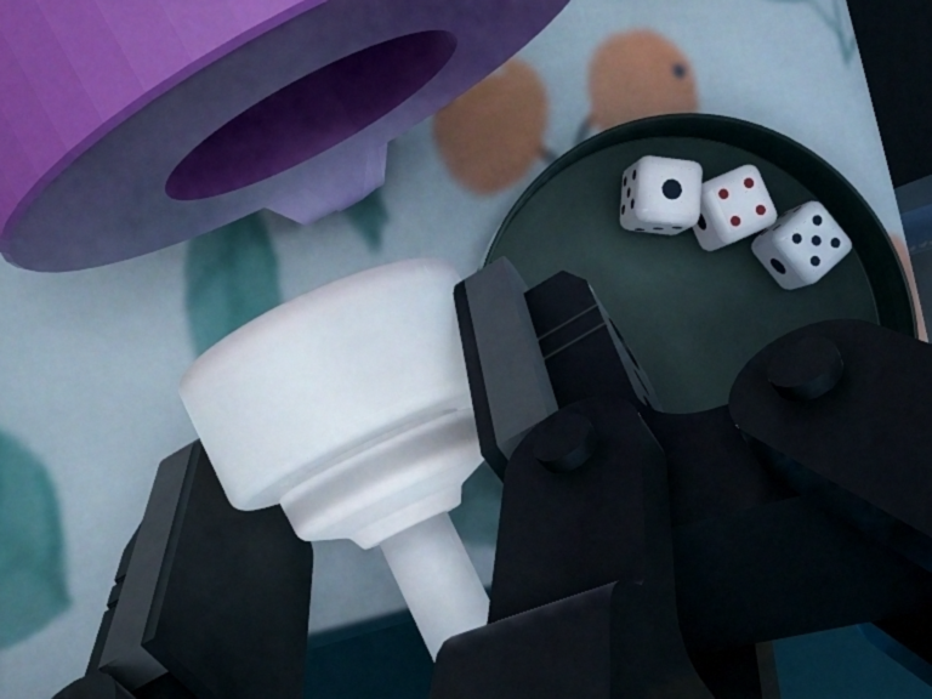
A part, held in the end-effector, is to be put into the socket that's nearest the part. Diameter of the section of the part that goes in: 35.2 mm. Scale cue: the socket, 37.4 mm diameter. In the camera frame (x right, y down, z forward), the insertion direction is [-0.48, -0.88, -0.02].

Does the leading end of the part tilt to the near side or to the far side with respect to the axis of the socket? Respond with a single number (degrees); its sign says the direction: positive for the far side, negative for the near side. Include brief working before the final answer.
If it were straight, the part would be seen about 87° from end-on
It's seen about 76° from end-on
Its tail end leans 87 - 76 = 11° to the near side, so its leading end points to the far side
Final answer: 11

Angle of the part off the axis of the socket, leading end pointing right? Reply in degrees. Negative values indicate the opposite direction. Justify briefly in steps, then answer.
Leading end at [318, 329]
30 mm back along its center line: [430, 561]
If it were straight, that would be at [441, 551]
The difference has a component of 12.5 px left
At about 8.68 px/mm, that's 12.5 / 8.68 = 1.4 mm
Its tail end leans asin(1.4 / 30) = 3° that way, so its leading end points right
Final answer: 3

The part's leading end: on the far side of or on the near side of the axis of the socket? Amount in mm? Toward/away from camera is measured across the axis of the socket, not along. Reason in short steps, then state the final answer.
Leading end at [318, 329], socket at [314, 120]
Gap along the axis ≈ 21.1 mm
Pushed straight in, it lands at [231, 171]
Its miss has a component of 7.1 px to the far side
Scale that way ≈ 1.93 px/mm
Offset = 7.1 / 1.93 = 3.7 mm
Final answer: far side, 3.7 mm

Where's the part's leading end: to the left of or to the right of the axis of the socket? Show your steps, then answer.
Leading end at [318, 329], socket at [314, 120]
Gap along the axis ≈ 21.1 mm
Pushed straight in, it lands at [231, 171]
Its miss has a component of 96.9 px left
Scale that way ≈ 8.64 px/mm
Offset = 96.9 / 8.64 = 11.2 mm
Final answer: left
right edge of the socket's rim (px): [457, 44]
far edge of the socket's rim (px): [324, 151]
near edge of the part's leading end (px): [293, 295]
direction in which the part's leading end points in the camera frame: [-0.44, -0.88, 0.16]
